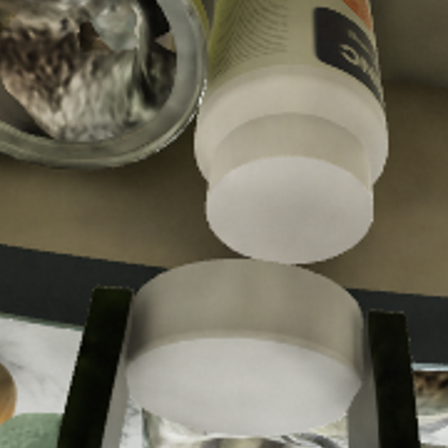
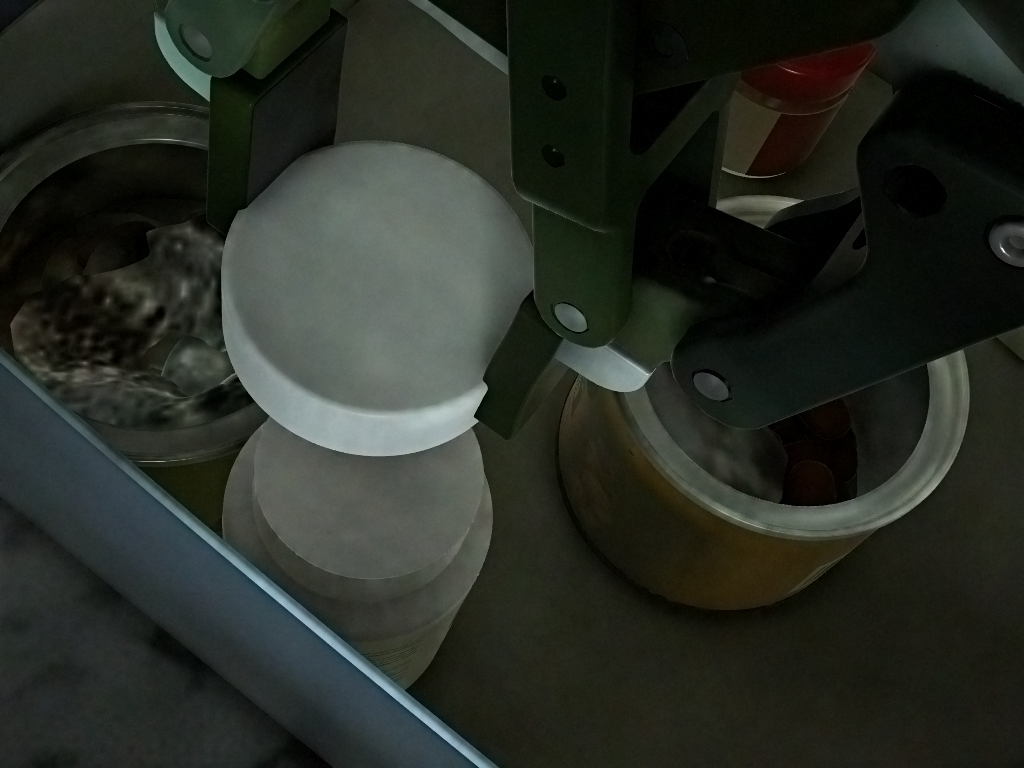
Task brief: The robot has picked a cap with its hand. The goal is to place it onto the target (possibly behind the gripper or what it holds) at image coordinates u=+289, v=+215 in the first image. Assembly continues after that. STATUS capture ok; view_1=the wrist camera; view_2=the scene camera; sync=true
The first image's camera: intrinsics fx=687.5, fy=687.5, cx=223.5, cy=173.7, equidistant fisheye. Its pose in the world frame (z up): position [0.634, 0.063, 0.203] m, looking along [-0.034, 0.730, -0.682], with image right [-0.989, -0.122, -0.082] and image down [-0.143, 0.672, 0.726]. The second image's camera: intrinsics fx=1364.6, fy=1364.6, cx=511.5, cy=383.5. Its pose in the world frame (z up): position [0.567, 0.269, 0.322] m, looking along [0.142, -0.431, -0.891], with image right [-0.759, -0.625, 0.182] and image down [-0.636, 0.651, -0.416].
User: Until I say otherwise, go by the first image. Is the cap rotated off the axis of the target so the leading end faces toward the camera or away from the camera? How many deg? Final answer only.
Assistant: toward, 1°
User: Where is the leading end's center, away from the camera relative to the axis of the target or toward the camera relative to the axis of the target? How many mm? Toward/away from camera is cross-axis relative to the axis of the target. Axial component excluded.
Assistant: toward, 8 mm
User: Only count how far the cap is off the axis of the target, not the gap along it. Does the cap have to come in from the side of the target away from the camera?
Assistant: No
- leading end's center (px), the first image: [245, 324]
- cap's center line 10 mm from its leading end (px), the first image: [242, 368]
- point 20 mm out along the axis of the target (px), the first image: [287, 283]
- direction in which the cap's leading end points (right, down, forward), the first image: [0.08, -0.73, 0.67]
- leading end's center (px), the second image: [374, 318]
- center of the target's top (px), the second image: [370, 468]
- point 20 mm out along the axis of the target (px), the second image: [381, 424]
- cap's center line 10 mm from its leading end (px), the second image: [380, 288]
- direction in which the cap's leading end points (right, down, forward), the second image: [-0.18, 0.40, 0.90]
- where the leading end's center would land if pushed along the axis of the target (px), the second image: [356, 409]
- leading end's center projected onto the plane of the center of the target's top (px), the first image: [255, 192]
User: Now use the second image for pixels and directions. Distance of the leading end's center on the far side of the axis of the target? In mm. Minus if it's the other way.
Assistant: +11
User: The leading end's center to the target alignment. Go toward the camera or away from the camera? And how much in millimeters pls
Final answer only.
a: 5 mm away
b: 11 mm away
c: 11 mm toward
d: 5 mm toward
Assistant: c
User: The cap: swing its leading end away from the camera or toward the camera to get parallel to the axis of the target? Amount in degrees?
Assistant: toward, 1°
